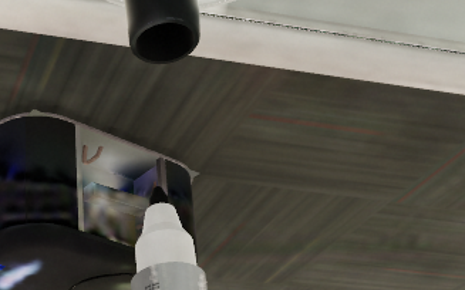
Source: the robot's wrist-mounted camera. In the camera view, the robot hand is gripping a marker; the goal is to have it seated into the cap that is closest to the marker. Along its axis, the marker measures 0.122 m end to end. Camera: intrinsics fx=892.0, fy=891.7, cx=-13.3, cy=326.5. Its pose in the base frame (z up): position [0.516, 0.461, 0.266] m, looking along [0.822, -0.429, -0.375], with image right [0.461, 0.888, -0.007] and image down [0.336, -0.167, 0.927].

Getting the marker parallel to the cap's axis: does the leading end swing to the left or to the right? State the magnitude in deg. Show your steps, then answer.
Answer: Leading end at [157, 187]
20 mm back along its center line: [166, 264]
If it were straight, that would be at [163, 268]
The difference has a component of 3.1 px to the right
At about 4.75 px/mm, that's 3.1 / 4.75 = 0.7 mm
Its back end leans asin(0.7 / 20) = 2° that way, so its leading end points to the left
So: 2 degrees right
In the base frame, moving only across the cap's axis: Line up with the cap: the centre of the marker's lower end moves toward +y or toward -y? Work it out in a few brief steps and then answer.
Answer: Move to the right ≈ 4.2 mm, along [0.25, 0.97, 0.00]
Move away from the viewer ≈ -6.0 mm, along [0.97, -0.25, 0.00]
y: 4.2 × 0.97 + -6.0 × -0.25 = 5.6 mm
So: +y
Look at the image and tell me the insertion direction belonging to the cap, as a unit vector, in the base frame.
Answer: [0.00, 0.00, -1.00]
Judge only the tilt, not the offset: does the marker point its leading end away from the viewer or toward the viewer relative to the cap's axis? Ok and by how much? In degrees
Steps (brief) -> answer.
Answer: If it were straight, the marker would be seen about 60° from end-on
It's seen about 55° from end-on
Its back end leans 60 - 55 = 5° toward the viewer, so its leading end points away from the viewer
So: 5 degrees away
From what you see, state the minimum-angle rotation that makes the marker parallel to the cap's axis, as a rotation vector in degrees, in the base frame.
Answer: [3, 4, 0]
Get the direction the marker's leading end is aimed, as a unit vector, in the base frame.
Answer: [0.07, -0.05, -1.00]
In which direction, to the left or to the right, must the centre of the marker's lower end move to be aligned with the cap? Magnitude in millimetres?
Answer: 4.2 mm right
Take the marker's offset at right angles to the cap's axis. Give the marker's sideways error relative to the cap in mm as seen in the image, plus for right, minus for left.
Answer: -4.2 mm
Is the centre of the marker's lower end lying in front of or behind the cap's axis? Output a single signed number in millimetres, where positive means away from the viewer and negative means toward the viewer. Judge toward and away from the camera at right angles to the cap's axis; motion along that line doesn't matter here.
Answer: 6.0
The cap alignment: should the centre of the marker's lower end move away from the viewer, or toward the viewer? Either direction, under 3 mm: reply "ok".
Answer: Toward
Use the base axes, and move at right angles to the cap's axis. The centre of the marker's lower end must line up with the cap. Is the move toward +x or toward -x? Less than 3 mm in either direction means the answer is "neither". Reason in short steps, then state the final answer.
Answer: Move to the right ≈ 4.2 mm, along [0.25, 0.97, 0.00]
Move away from the viewer ≈ -6.0 mm, along [0.97, -0.25, 0.00]
x: 4.2 × 0.25 + -6.0 × 0.97 = -4.8 mm
So: -x
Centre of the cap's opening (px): [164, 42]
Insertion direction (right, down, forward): [0.01, -0.93, 0.37]
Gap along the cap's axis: 34.6 mm
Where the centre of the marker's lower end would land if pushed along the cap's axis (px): [148, 61]
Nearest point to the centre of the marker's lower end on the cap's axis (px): [175, 171]
